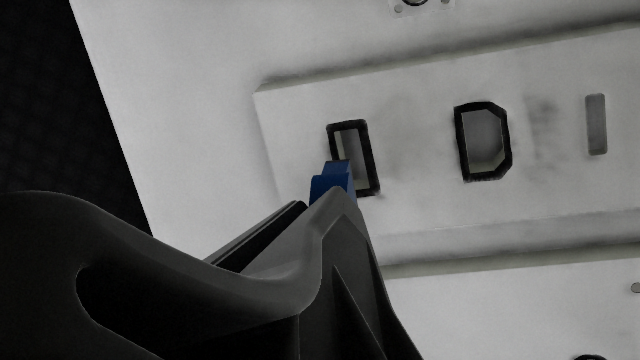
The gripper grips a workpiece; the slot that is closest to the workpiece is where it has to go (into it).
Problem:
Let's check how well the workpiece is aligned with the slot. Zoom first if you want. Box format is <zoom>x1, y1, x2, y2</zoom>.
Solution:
<zoom>290, 100, 440, 250</zoom>
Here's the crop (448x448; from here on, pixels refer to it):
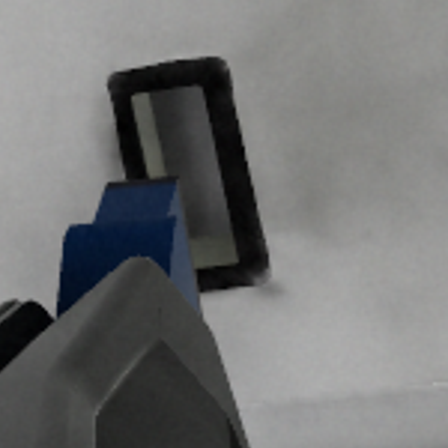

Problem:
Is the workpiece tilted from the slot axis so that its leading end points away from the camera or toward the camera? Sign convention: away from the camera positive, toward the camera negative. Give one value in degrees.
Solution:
-3

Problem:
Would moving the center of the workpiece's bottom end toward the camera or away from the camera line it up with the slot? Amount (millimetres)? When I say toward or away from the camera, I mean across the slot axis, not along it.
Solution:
away, 0.3 mm

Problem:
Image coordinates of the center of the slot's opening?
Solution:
[185, 182]

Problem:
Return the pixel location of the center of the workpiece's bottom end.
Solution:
[159, 270]

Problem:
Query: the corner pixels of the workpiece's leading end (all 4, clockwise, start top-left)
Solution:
[105, 182], [178, 175], [210, 356], [141, 361]

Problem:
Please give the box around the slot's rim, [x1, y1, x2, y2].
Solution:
[128, 84, 240, 275]

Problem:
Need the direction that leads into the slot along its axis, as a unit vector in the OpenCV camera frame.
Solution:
[0.18, -0.41, 0.89]

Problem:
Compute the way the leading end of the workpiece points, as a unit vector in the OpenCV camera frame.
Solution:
[0.16, -0.47, 0.87]

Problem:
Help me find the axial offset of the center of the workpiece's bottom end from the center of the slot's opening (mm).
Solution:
20.3 mm

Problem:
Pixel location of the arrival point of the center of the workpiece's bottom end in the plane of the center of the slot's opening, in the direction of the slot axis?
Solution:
[190, 181]
